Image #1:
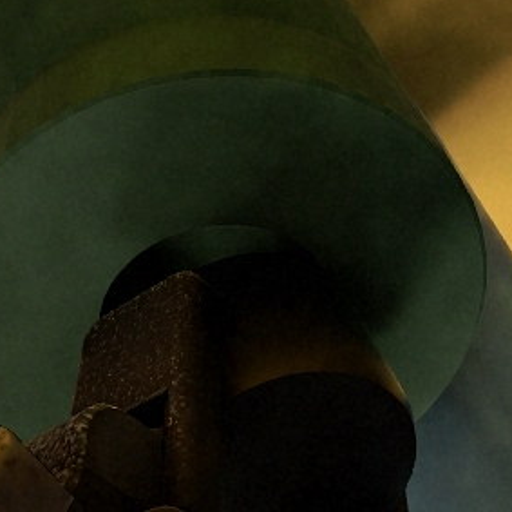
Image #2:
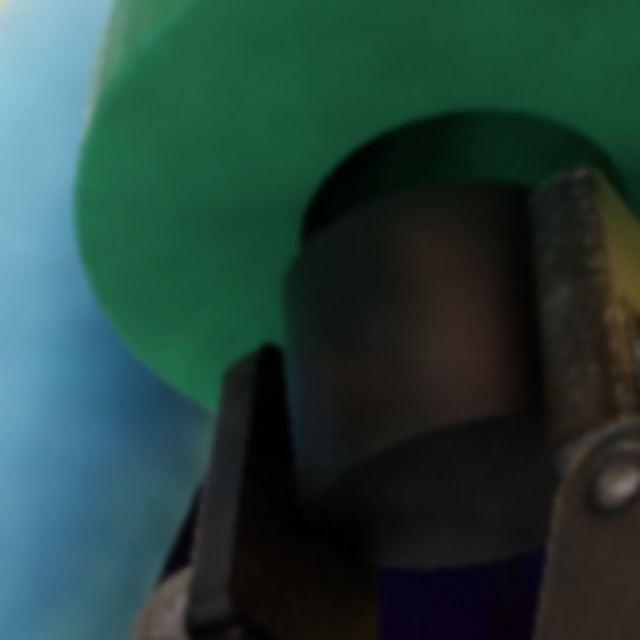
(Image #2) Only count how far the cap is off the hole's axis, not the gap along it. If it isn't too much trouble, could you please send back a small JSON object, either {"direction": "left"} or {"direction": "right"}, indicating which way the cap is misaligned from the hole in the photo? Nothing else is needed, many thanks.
{"direction": "left"}
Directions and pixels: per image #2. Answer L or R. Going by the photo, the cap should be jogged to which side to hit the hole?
R
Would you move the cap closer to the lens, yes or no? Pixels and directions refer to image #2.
Yes
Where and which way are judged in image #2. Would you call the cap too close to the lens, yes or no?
No
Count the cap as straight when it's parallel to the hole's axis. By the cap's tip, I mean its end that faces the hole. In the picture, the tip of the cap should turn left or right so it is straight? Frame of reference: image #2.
right
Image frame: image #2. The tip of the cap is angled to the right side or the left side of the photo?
It is angled to the left side.
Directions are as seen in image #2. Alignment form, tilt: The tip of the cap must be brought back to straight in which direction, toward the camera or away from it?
The tip must be brought back 7.6° away from the camera.
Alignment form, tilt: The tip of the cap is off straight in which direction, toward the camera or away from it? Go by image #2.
The tip is off straight by 7.6° toward the camera.
